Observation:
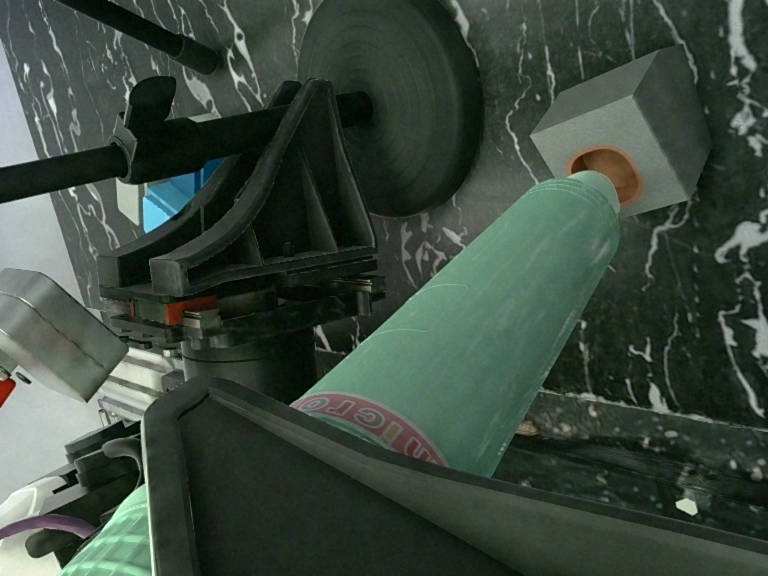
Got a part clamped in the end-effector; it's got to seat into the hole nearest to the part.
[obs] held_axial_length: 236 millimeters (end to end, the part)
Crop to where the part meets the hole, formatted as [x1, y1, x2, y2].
[420, 80, 730, 390]
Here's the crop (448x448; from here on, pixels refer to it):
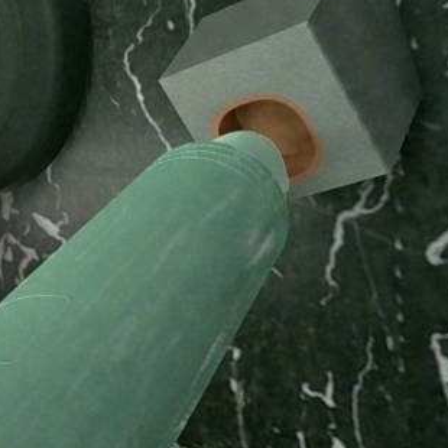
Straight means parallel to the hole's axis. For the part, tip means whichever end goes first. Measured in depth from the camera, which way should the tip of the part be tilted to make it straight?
Toward the camera
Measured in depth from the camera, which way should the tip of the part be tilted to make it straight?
Toward the camera
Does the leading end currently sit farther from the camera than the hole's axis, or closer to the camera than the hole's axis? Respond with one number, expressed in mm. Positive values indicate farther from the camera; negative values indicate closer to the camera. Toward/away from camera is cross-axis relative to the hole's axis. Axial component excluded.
-2
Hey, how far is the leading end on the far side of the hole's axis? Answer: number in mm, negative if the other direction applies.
-2
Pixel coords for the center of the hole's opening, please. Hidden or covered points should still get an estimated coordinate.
(266, 141)
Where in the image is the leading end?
(248, 166)
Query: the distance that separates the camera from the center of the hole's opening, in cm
28.4 cm
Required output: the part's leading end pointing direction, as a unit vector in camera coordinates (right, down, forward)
[0.44, -0.38, 0.81]
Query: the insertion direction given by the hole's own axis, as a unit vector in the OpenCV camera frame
[0.48, -0.63, 0.61]
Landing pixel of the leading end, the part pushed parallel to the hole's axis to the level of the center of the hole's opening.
(266, 135)
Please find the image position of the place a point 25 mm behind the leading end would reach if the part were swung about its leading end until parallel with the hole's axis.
(213, 230)
